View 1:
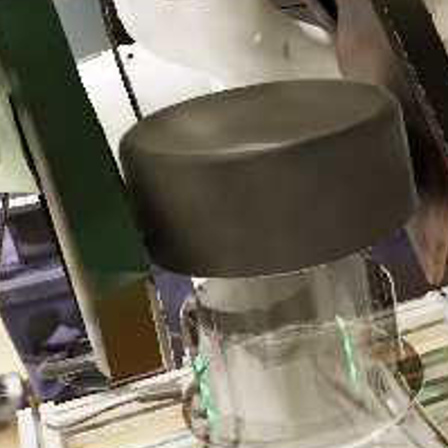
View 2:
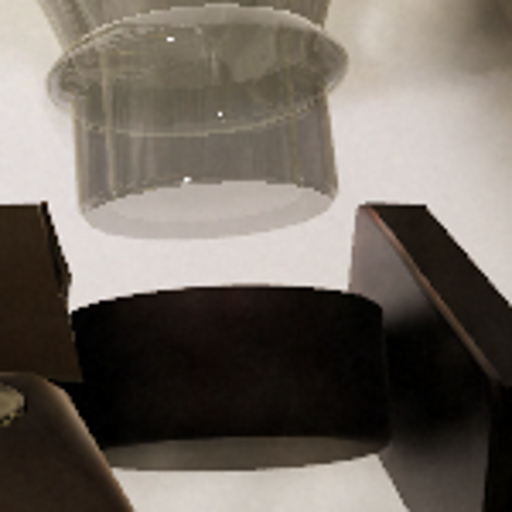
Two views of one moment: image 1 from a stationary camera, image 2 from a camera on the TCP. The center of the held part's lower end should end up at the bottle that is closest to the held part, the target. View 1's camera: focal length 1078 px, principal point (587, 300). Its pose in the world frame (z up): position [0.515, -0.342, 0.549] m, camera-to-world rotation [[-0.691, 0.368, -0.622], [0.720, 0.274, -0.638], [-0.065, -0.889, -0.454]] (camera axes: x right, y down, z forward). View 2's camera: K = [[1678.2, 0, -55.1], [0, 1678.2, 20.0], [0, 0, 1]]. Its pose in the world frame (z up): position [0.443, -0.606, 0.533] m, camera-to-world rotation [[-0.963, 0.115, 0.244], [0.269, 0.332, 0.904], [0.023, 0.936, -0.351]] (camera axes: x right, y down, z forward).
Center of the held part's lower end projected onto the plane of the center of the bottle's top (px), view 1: (299, 294)
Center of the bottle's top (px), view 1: (285, 287)
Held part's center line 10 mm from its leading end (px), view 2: (226, 425)
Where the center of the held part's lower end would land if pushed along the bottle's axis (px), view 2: (210, 222)
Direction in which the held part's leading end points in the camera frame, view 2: [-0.01, -0.93, 0.36]
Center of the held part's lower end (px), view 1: (284, 222)
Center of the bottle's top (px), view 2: (206, 214)
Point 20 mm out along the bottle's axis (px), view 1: (250, 125)
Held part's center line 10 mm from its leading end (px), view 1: (265, 137)
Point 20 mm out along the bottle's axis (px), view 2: (223, 430)
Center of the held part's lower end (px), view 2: (218, 317)
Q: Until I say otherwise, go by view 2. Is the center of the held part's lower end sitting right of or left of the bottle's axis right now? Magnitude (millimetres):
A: 0 mm
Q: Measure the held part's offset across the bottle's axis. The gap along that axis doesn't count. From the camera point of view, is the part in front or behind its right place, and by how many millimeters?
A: Behind, 3 mm
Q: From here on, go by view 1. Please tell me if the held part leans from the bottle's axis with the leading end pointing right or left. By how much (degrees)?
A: 0.6 degrees right
